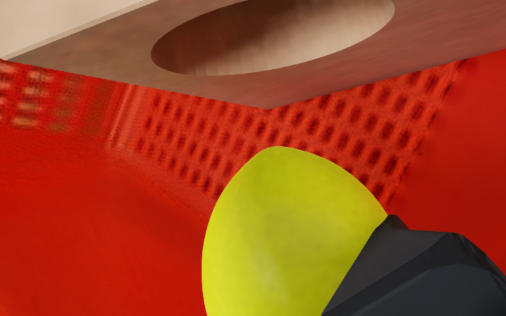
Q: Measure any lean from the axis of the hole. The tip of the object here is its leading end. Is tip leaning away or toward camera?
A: toward
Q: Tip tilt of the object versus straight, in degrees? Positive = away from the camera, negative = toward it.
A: -17°
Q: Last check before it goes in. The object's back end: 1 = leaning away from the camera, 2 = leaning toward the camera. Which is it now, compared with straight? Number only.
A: 1
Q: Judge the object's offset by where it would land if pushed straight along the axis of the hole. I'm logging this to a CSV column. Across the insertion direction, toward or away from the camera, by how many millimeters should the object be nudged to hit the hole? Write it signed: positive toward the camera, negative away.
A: 7
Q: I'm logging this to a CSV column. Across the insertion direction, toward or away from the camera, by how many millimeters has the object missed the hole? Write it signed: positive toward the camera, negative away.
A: -7
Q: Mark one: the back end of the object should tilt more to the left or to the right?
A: left
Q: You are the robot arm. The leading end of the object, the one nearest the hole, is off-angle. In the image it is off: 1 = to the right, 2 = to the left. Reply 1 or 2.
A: 2
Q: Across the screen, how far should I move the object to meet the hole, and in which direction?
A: 5 mm to the right
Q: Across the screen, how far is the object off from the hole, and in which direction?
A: 5 mm to the left
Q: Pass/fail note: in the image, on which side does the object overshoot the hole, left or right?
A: Left
